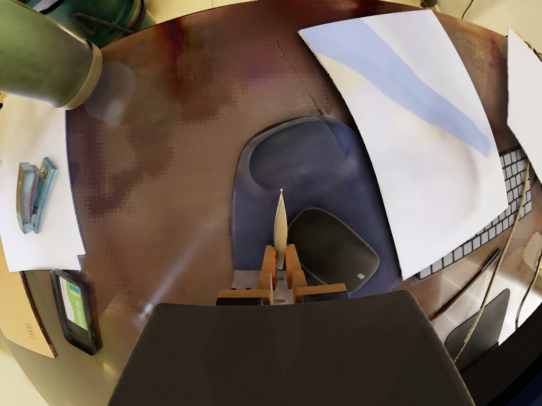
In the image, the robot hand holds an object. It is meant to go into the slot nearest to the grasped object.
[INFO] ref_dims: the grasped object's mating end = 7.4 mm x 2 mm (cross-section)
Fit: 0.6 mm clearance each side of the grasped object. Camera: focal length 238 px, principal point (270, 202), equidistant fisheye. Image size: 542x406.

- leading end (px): (279, 268)
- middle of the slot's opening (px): (279, 278)
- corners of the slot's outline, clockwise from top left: (274, 277), (284, 277), (284, 280), (274, 280)
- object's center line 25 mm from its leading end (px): (280, 244)
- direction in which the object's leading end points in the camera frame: [0.00, 0.89, 0.45]
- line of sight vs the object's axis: 47 deg
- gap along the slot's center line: 14 mm
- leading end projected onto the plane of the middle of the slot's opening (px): (279, 278)
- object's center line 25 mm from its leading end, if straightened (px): (280, 247)
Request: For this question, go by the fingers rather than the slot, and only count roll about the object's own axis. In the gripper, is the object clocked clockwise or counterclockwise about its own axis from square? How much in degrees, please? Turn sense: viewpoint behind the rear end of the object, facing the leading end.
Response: Unclear from this view: probably between 22 deg clockwise and 12 deg counterclockwise. A closer look or another angle would help.
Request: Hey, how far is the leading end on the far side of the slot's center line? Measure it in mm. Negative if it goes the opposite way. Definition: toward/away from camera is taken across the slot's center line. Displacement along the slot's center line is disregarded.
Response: 0
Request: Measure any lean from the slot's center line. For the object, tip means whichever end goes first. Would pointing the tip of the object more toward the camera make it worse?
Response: Yes
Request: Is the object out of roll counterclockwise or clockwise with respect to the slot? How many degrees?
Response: Unclear from this view: probably between 25 deg clockwise and 9 deg counterclockwise. A closer look or another angle would help.
